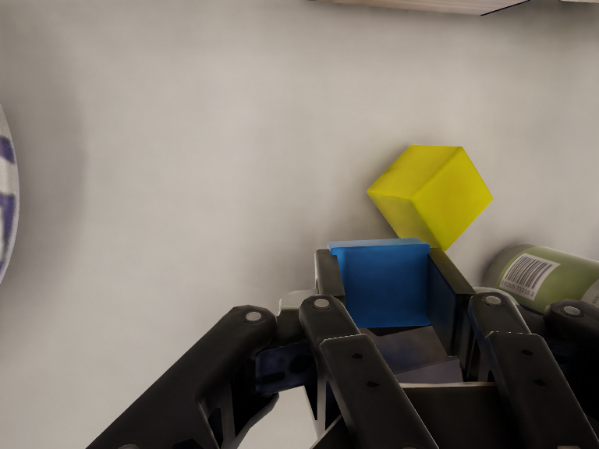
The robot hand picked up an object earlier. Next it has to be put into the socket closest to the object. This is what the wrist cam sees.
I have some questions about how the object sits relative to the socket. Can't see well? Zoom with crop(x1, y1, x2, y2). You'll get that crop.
crop(200, 109, 540, 449)
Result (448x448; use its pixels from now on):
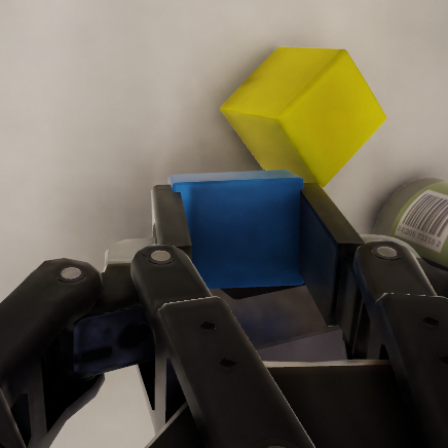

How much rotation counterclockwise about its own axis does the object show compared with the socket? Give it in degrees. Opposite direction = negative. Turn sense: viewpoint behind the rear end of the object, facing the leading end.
-19

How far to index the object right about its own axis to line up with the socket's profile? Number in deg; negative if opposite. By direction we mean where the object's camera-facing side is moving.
19

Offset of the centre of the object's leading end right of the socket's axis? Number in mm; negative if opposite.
-11.0

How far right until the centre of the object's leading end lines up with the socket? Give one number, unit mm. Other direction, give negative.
11.0

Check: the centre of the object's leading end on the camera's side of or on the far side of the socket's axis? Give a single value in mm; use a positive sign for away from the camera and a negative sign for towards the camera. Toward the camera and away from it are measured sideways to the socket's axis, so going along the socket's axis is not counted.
-24.8

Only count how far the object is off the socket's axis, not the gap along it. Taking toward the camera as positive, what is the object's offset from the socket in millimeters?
24.8 mm

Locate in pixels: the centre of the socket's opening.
(272, 277)

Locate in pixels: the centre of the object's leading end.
(234, 279)

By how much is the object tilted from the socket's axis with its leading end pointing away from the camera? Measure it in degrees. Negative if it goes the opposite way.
-4

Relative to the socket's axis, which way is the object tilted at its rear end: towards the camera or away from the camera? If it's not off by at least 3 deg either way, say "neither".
away

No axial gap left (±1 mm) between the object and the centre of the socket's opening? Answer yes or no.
no

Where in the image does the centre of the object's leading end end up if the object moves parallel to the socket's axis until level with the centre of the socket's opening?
(235, 310)

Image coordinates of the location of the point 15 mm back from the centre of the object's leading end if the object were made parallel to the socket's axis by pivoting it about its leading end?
(234, 228)

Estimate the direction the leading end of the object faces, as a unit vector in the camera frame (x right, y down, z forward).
[0.04, 0.99, 0.12]
